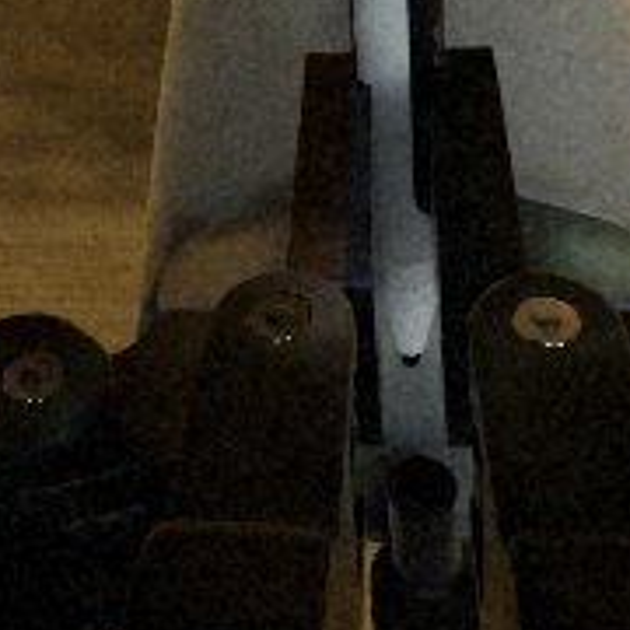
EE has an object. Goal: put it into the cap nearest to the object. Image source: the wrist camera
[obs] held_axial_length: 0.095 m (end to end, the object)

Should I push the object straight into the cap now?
No. Swing the object's tail end 8° closer to the camera, pivoting on its leading end. Then slide it straight in.
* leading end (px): (411, 368)
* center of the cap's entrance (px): (421, 486)
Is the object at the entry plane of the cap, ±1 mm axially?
no
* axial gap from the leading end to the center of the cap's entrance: 27 mm
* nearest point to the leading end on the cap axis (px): (414, 368)
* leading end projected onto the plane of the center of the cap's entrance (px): (419, 486)
